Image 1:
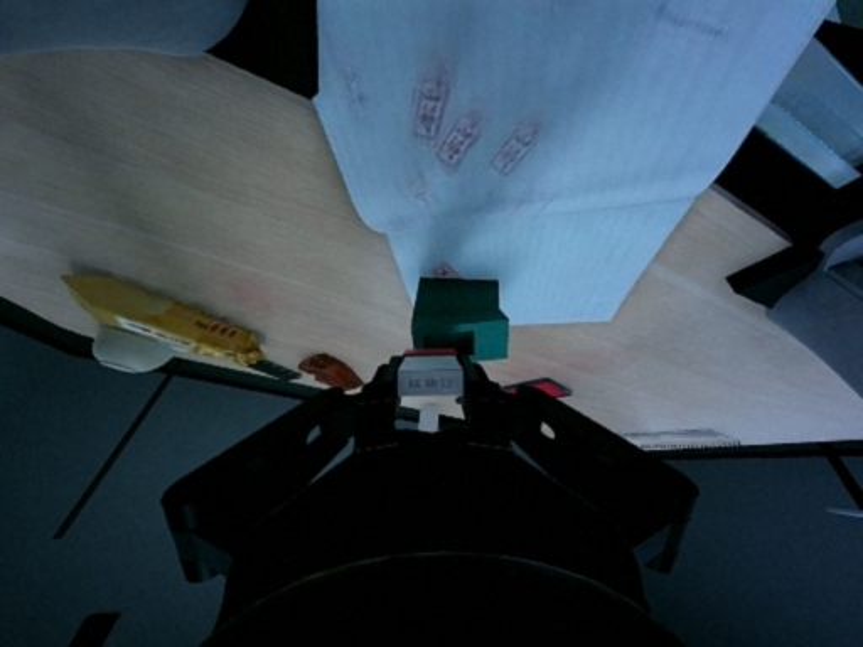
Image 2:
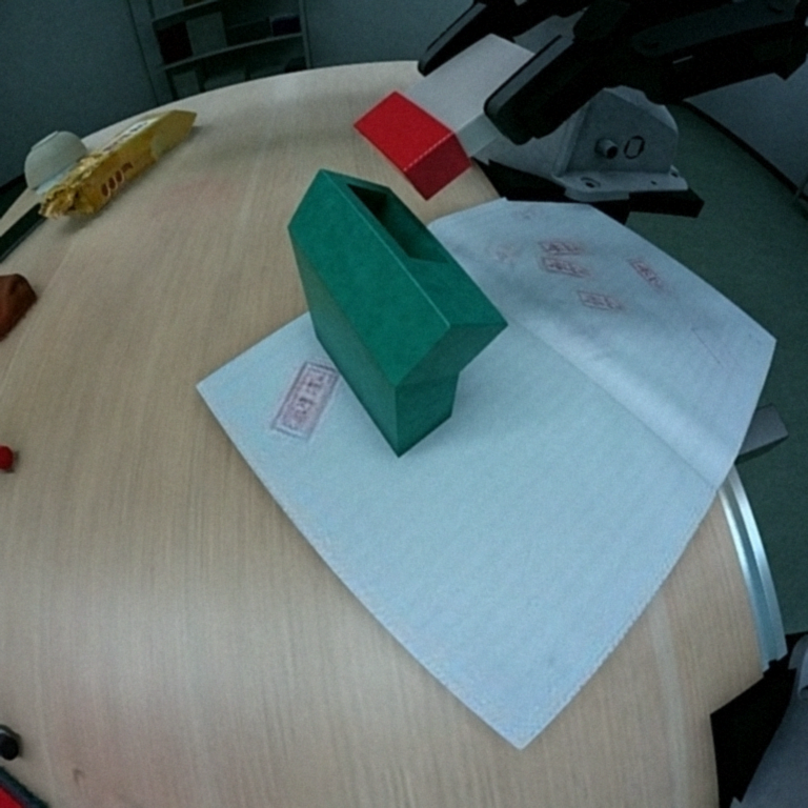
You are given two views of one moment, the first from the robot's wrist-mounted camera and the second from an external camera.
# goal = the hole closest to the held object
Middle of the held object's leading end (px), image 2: (388, 161)
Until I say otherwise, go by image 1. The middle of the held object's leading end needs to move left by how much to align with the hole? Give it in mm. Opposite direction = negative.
-16.6
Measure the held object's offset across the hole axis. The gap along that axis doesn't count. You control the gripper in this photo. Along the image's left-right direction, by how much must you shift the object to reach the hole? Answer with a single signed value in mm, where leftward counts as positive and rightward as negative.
-16.6 mm
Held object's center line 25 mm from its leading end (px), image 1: (430, 367)
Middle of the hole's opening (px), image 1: (449, 345)
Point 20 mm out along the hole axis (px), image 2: (430, 177)
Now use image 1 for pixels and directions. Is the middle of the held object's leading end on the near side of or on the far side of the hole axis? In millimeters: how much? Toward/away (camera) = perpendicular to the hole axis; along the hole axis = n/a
3.6 mm to the far side
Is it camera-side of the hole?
No.
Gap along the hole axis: 14.8 mm
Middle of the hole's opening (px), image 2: (397, 221)
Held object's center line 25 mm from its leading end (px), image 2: (442, 117)
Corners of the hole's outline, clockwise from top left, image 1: (422, 335), (474, 330), (474, 355), (425, 359)
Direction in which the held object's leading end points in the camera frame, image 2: [-0.75, 0.58, 0.31]
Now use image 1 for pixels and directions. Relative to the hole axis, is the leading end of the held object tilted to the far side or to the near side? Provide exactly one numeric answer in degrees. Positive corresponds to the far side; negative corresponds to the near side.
21
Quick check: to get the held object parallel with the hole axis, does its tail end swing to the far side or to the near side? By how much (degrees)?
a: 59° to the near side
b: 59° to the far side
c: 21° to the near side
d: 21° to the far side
d
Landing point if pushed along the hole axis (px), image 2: (365, 193)
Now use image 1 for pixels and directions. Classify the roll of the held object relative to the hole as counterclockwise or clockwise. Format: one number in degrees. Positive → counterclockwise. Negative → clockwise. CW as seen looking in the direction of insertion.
-5
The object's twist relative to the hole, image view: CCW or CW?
CW
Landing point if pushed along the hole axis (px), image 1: (429, 351)
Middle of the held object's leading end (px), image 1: (430, 360)
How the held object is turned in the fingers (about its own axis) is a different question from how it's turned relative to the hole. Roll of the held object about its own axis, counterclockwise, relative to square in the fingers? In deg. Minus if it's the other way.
0
